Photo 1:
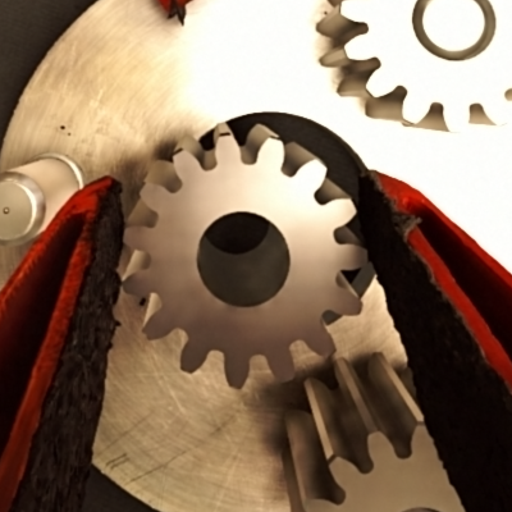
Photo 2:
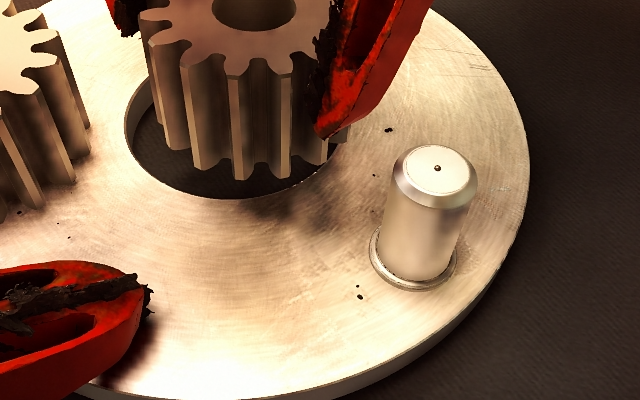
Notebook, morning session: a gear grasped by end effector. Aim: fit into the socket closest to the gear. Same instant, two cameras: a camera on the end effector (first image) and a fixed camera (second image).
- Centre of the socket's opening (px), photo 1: (272, 220)
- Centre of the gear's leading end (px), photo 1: (234, 218)
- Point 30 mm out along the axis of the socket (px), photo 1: (291, 261)
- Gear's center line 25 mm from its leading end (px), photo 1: (243, 258)
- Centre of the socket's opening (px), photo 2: (236, 114)
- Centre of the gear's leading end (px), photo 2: (257, 110)
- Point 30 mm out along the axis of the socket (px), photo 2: (226, 3)
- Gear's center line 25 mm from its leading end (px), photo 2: (254, 8)
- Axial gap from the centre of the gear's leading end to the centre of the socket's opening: 8.3 mm
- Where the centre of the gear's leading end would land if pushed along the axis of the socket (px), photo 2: (258, 137)
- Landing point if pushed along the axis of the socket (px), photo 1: (233, 210)
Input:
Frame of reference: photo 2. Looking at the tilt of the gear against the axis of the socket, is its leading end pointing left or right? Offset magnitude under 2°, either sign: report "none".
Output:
none
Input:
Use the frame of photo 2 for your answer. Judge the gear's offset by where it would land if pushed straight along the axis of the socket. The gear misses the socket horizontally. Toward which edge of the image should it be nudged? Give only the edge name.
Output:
left
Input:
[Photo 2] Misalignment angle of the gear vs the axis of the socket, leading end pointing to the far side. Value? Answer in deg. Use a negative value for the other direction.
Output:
-2.7
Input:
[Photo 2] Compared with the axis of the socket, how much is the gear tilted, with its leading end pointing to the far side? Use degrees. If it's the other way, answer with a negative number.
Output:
-2.7
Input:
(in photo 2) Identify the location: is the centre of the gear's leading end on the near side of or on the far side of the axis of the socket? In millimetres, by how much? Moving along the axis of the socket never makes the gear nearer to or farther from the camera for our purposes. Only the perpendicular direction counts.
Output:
Near side, 8.0 mm
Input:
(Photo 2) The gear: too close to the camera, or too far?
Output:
Too close
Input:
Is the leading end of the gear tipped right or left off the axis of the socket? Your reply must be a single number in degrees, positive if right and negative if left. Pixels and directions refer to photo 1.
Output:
-1.4
